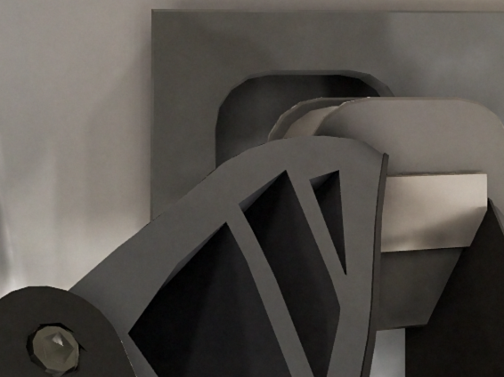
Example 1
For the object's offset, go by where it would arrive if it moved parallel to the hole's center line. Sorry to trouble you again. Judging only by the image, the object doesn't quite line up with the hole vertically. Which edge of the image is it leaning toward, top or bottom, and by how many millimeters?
Bottom, 3.3 mm
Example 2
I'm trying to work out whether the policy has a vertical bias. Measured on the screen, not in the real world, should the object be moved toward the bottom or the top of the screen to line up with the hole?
Top
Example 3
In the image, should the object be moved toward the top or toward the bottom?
Top
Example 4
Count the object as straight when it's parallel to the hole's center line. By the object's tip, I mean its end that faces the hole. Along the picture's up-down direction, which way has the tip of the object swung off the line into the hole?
Upward
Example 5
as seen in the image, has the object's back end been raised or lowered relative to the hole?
it's been lowered.
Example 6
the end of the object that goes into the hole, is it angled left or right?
left
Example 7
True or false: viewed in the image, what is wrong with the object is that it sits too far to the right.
True
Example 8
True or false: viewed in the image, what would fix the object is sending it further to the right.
False
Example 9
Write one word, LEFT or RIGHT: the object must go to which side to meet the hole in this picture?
LEFT
